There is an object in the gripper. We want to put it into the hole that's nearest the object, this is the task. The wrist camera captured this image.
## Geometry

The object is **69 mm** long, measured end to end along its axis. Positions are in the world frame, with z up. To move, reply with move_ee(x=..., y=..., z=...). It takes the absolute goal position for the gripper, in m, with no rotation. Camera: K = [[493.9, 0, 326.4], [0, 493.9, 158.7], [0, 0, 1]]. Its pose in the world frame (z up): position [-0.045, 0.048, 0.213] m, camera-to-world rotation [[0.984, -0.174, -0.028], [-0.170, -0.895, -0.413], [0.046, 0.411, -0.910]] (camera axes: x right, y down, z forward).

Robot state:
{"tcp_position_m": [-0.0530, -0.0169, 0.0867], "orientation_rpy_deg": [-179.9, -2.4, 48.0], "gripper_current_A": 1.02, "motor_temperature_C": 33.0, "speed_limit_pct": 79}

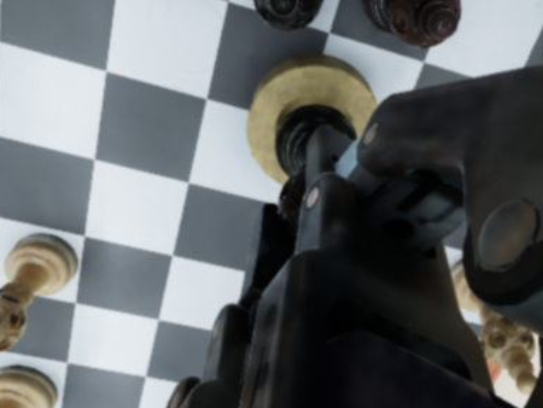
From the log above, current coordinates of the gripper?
[-0.0530, -0.0169, 0.0867]
